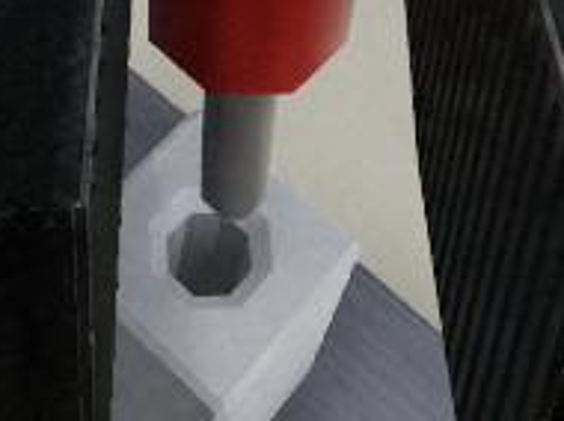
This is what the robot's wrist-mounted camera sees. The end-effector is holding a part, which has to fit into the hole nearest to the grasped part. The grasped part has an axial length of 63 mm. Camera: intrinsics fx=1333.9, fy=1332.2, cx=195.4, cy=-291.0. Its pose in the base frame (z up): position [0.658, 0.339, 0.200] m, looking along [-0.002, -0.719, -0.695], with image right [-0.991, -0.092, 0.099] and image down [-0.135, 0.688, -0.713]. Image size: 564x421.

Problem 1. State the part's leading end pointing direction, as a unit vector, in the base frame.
[-0.08, 0.00, -1.00]

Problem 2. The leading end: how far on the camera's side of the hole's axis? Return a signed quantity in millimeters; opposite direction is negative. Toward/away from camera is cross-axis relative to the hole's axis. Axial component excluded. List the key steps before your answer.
Leading end at [231, 210], hole at [210, 245]
Gap along the axis ≈ 17.9 mm
Pushed straight in, it lands at [210, 287]
Its miss has a component of 40.5 px towards the camera
Scale that way ≈ 9.35 px/mm
Offset = 40.5 / 9.35 = 4.3 mm
So: 4.3

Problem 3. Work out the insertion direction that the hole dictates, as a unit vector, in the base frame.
[0.00, 0.00, -1.00]

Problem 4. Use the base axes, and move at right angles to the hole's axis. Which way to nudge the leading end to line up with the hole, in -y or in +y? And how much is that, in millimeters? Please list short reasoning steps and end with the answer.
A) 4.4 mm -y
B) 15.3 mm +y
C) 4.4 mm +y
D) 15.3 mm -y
Move right ≈ -1.1 mm, along [-0.99, 0.16, 0.00]
Move away from the camera ≈ 4.3 mm, along [-0.16, -0.99, 0.00]
y: -1.1 × 0.16 + 4.3 × -0.99 = -4.4 mm
So: A

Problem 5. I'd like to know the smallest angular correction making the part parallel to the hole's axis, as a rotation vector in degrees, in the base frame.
[0, -5, 0]

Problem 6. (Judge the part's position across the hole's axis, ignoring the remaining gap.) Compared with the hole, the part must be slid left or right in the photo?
Left

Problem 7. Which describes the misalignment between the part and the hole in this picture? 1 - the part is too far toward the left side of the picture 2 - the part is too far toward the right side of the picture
2

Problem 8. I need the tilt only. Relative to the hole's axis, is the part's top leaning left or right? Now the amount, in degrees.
left, 5°

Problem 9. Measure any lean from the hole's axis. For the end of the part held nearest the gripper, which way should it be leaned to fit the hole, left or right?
right
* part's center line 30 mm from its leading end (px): [244, 35]
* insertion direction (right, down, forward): [-0.10, 0.71, 0.69]
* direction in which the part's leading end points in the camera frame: [-0.02, 0.72, 0.69]
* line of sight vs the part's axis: 26°
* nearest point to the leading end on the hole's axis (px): [230, 166]
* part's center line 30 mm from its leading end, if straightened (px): [275, 39]
